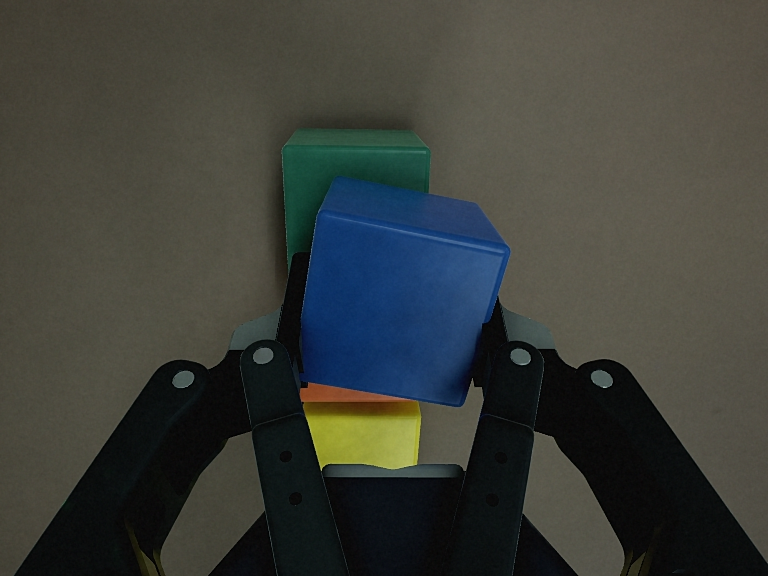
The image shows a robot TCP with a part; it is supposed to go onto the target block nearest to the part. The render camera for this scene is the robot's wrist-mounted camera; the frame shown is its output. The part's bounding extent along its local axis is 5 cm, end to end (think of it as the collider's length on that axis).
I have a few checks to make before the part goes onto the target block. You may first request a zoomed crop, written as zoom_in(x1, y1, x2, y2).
zoom_in(160, 10, 560, 410)
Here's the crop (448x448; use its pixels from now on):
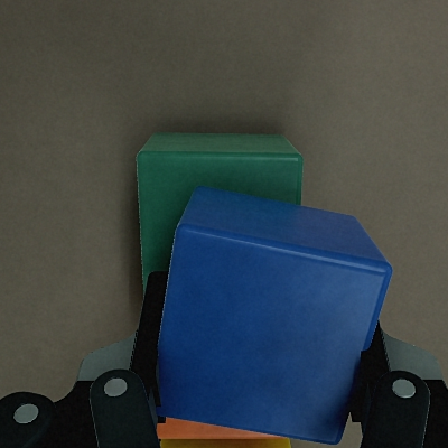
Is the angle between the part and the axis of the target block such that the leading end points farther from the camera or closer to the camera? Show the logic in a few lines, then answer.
If it were straight, the part would be seen about 21° from end-on
It's seen about 19° from end-on
Its tail end leans 21 - 19 = 2° closer to the camera, so its leading end points farther from the camera
Final answer: farther
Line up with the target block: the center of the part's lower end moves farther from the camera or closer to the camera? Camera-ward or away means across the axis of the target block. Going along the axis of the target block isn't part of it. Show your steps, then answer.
Leading end at (260, 276), target block at (220, 235)
Gap along the axis ≈ 4.0 mm
Pushed straight on, it lands at (259, 272)
Its miss has a component of 42.7 px farther from the camera
Scale that way ≈ 3.03 px/mm
Offset = 42.7 / 3.03 = 14.1 mm
Final answer: closer
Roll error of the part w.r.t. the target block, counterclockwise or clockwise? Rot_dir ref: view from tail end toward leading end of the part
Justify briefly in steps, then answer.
Across its leading end, its midline runs from (182, 262) to (337, 291)
Matched to the target block, that would run from (181, 275) to (339, 278)
So it's rolled about 10° clockwise
Final answer: clockwise
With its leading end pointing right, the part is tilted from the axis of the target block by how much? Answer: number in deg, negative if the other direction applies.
3
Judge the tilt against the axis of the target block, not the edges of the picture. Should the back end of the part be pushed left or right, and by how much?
Right, 3°
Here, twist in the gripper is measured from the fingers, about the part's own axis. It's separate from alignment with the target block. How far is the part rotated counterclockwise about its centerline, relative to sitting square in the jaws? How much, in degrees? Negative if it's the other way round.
-11
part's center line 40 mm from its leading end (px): (263, 329)
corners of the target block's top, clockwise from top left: (135, 152), (304, 154), (295, 308), (144, 308)
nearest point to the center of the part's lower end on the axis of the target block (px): (220, 238)
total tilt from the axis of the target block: 4 deg
